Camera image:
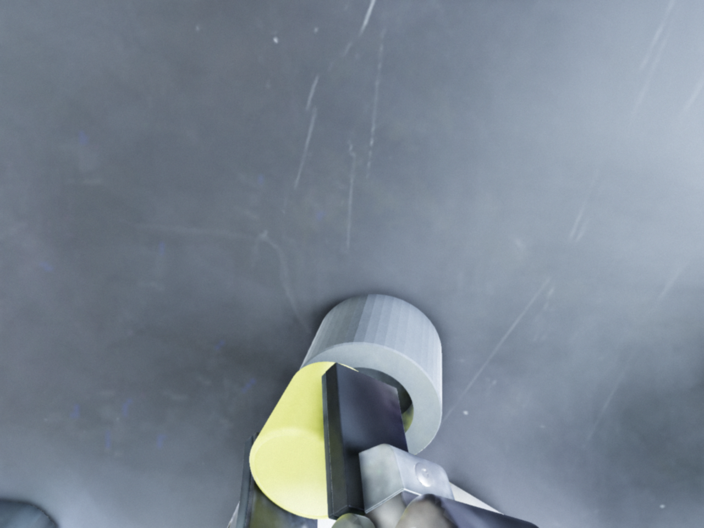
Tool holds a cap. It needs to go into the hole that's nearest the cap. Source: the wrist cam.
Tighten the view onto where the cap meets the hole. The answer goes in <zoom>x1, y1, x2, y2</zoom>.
<zoom>210, 260, 450, 500</zoom>
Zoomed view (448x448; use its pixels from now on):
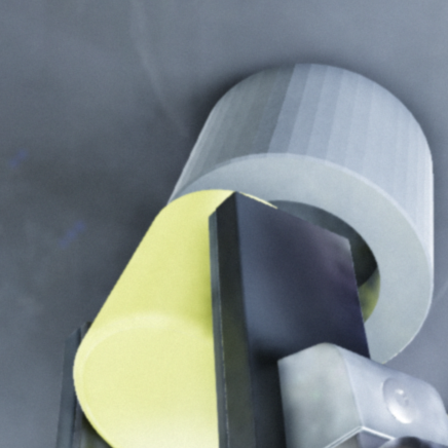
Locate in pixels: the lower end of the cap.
[233, 267]
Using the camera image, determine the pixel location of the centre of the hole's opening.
[289, 276]
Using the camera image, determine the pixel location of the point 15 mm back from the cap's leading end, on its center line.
[204, 332]
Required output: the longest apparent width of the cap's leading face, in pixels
184
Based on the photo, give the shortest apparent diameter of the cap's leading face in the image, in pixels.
141
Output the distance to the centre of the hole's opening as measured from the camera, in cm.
15.6 cm
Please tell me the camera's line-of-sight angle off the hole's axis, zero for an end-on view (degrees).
41
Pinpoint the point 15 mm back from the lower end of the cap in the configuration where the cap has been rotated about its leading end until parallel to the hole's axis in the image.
[212, 333]
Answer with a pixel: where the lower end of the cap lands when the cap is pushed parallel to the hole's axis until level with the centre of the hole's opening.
[242, 238]
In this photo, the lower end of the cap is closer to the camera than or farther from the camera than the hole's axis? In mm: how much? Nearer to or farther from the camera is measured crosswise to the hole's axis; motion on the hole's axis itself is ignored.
5 mm closer
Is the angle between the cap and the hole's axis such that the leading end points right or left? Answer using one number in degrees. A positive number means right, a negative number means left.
4
